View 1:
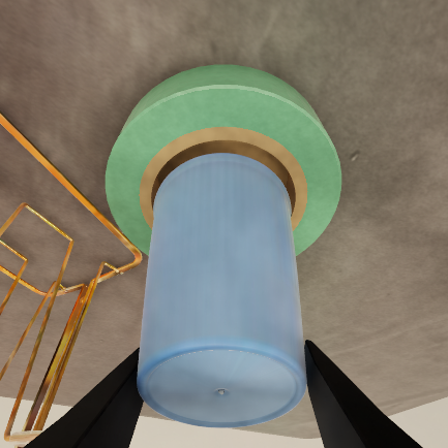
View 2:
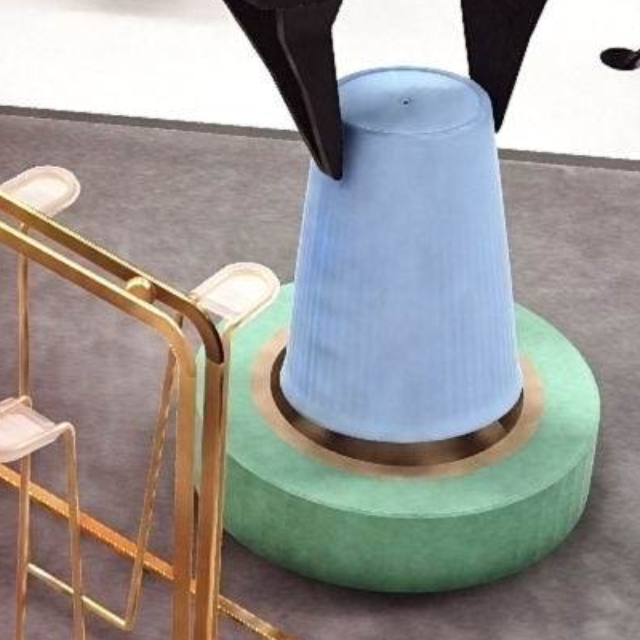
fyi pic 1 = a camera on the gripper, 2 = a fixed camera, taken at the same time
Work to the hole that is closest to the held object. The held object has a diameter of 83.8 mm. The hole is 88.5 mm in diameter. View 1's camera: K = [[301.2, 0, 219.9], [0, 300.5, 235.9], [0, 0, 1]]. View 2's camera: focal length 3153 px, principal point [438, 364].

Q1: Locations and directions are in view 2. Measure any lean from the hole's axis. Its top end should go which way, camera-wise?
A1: Toward the camera.
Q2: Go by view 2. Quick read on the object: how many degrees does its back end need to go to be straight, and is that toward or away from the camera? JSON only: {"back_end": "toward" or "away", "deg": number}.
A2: {"back_end": "toward", "deg": 6}
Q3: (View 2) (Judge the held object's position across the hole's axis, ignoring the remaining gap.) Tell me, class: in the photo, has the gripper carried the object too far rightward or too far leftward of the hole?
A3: It has carried it too far rightward.
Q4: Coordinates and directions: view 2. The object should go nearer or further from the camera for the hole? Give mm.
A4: Further, 3.9 mm.
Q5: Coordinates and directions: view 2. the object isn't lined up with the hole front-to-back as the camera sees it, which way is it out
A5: forward, toward the camera
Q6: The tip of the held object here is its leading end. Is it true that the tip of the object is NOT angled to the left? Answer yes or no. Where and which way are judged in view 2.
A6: yes
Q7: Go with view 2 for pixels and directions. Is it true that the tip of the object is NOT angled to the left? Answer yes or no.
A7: yes
